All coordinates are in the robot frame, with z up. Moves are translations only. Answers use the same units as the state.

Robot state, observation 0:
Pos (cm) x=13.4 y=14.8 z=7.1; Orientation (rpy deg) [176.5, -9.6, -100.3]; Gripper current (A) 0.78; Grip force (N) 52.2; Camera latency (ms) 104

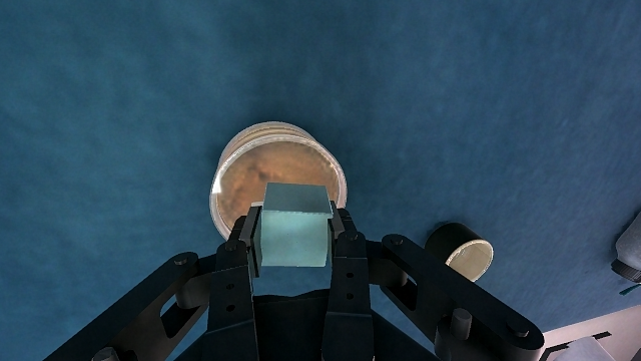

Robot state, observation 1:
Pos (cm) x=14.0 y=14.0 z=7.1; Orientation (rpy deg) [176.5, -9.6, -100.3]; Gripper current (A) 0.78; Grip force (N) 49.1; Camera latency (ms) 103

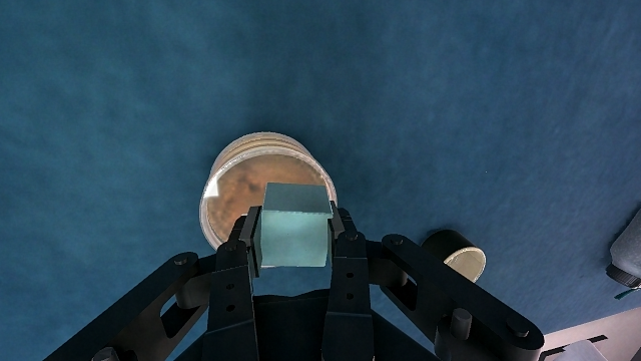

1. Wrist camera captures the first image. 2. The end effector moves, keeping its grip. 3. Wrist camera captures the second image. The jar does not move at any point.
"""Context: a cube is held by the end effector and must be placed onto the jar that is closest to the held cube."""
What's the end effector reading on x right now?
14.0
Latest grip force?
49.1 N
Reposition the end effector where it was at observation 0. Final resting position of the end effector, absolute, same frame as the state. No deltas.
x=13.4 y=14.8 z=7.1
